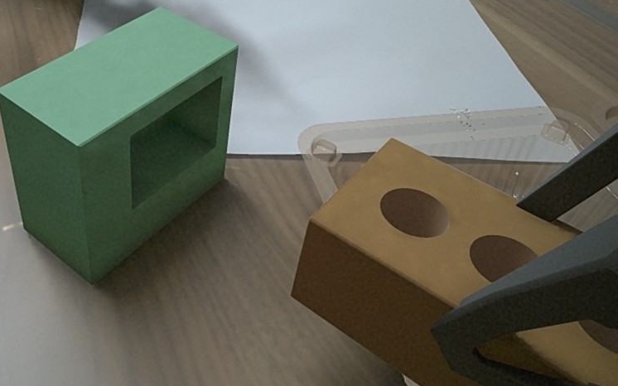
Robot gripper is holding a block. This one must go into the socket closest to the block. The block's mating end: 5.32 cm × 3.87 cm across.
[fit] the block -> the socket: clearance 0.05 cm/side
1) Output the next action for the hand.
Move the block 8 mm down in the image and 10 mm away from the camera. Then slide it straight in.
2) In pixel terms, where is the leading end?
[340, 214]
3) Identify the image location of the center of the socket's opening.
[177, 142]
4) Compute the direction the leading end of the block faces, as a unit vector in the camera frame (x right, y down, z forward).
[-0.75, -0.45, 0.48]
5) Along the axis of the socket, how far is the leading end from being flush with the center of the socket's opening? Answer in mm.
75 mm
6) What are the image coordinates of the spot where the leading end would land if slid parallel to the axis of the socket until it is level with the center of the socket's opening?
[177, 119]
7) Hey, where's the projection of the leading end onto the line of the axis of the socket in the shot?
[334, 238]
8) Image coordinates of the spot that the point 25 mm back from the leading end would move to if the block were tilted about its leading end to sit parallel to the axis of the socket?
[408, 254]
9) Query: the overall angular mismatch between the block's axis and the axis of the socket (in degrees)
1
